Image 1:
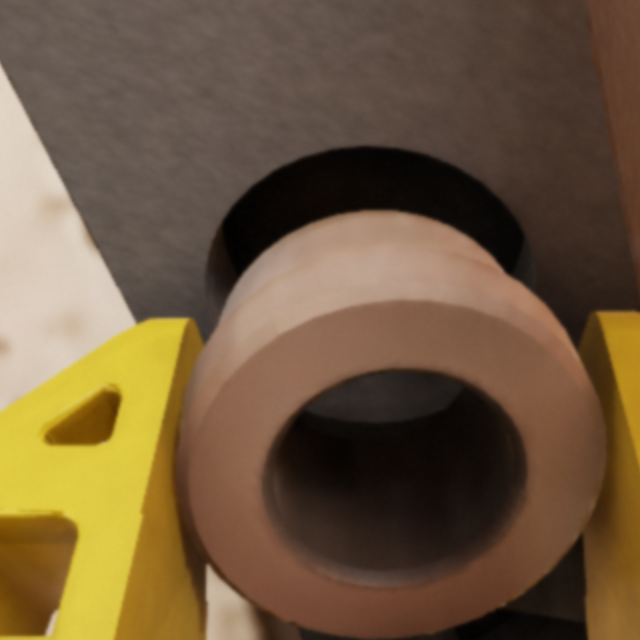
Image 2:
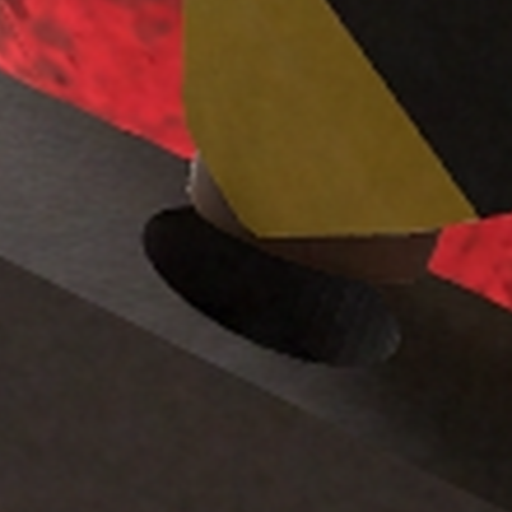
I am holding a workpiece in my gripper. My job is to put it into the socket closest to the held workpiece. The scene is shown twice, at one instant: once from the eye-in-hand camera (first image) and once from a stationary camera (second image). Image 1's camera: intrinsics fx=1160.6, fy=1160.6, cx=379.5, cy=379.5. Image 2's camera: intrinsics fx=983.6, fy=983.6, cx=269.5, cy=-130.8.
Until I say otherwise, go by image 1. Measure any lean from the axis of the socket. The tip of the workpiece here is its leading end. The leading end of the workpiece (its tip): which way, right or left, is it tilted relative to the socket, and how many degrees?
Left, 6°

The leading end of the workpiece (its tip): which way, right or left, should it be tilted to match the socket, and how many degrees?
Right, 6°

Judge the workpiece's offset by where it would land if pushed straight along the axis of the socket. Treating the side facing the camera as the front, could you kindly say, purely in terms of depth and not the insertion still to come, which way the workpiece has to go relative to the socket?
Toward the front

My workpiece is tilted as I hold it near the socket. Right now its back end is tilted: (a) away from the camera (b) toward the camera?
b

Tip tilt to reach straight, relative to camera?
8° toward the camera.

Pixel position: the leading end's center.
x=371, y=350

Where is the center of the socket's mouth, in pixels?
x=370, y=296

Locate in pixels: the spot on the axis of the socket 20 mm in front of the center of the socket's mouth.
x=365, y=428

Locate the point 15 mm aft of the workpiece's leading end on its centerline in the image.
x=387, y=435

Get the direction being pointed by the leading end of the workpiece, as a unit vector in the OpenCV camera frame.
[-0.10, -0.50, 0.86]

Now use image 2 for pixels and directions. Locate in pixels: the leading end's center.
x=303, y=235

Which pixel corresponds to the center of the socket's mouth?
x=270, y=277

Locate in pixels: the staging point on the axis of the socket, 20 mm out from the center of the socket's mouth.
x=331, y=124

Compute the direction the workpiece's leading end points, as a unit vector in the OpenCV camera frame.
[-0.30, 0.95, -0.12]

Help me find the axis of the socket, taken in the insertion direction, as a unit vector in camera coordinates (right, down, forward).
[-0.36, 0.93, 0.04]

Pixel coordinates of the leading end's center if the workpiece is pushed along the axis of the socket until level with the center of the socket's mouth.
x=283, y=285

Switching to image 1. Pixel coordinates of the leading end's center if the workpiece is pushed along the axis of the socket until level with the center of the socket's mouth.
x=372, y=311

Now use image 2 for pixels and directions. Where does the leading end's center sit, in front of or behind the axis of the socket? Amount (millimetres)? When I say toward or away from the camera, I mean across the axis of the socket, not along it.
0.4 mm in front

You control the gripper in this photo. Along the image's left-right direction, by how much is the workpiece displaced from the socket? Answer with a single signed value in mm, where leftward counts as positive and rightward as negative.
-1.8 mm

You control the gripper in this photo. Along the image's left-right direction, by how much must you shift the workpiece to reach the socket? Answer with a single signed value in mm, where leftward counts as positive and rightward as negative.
+1.8 mm
